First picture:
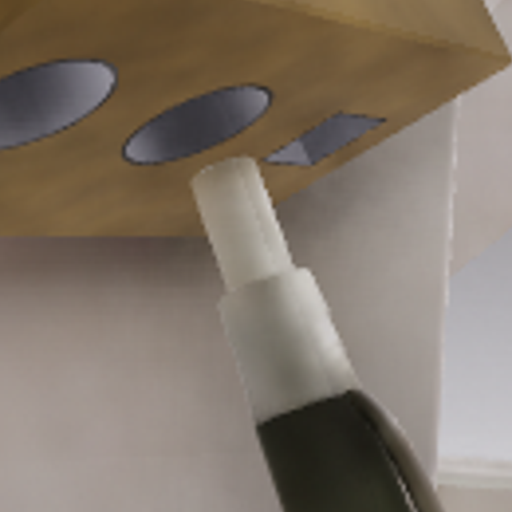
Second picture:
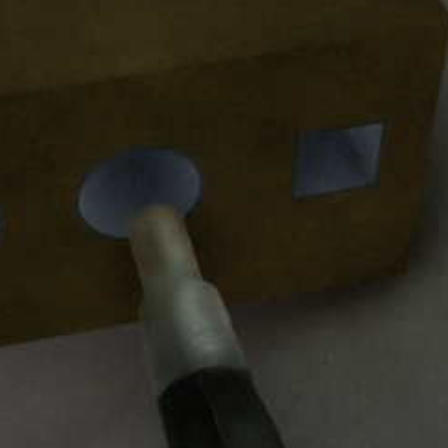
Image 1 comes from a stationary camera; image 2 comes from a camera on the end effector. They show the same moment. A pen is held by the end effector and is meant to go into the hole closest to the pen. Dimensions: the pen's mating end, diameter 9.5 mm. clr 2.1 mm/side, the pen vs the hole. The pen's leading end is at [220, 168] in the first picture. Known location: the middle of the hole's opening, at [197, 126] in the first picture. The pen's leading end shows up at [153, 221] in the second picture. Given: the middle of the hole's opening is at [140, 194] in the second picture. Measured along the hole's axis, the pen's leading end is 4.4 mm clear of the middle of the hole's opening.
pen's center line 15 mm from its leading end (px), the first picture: [279, 326]
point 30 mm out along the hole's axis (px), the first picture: [330, 439]
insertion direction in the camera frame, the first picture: [-0.34, -0.88, 0.34]
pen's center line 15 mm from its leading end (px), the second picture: [189, 333]
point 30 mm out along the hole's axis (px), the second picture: [205, 416]
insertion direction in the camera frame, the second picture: [-0.21, -0.69, 0.69]
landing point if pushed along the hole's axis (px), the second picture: [145, 192]
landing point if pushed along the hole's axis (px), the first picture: [202, 125]

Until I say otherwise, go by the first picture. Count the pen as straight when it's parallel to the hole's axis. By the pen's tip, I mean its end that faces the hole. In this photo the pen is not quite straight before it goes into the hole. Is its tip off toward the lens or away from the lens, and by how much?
Toward the lens, 3°

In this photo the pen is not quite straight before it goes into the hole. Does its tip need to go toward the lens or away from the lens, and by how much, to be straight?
Away from the lens, 3°

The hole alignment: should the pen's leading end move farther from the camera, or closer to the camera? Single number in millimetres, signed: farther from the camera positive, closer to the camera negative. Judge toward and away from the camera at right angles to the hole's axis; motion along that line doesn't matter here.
-0.4

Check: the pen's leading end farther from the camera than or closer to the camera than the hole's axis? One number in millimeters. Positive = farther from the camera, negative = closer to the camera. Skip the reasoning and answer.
+0.4

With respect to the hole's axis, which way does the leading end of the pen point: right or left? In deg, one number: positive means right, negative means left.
+3

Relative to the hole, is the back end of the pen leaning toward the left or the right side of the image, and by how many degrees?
Toward the left side, 3 degrees

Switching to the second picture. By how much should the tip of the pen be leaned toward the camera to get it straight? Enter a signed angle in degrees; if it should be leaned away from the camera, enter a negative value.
-4°
